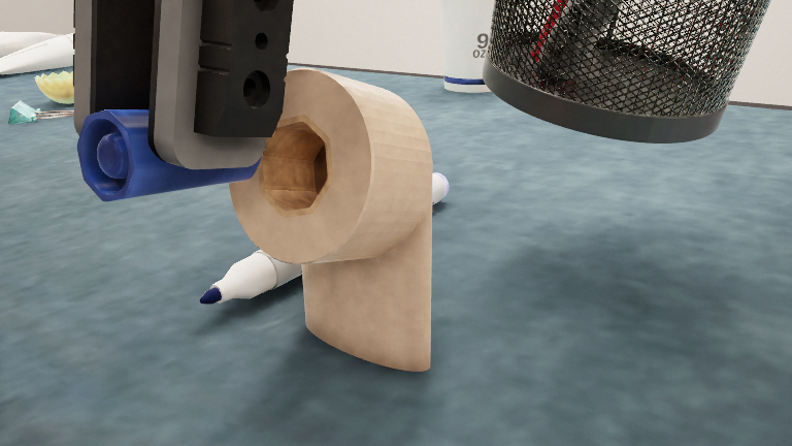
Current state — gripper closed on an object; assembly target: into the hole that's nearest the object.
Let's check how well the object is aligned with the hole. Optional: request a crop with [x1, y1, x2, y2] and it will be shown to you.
[0, 0, 400, 400]
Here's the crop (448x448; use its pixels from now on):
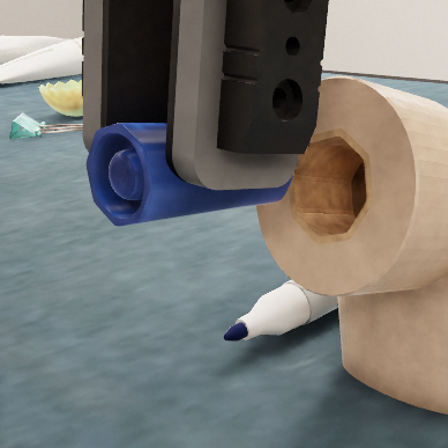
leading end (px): [264, 164]
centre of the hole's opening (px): [328, 186]
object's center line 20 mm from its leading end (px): [176, 171]
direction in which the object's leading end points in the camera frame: [0.52, -0.16, 0.84]
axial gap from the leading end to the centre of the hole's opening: 15 mm
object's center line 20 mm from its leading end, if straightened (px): [173, 154]
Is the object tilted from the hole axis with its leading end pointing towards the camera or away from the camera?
away
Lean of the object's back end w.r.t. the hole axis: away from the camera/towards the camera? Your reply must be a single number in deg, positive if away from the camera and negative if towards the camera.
-3
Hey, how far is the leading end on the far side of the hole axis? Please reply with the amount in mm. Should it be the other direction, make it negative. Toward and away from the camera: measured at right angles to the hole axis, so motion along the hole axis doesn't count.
3
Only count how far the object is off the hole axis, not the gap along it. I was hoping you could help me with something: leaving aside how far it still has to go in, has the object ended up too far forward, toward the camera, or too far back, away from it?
back
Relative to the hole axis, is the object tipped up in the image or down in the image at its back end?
down
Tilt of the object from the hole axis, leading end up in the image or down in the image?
up
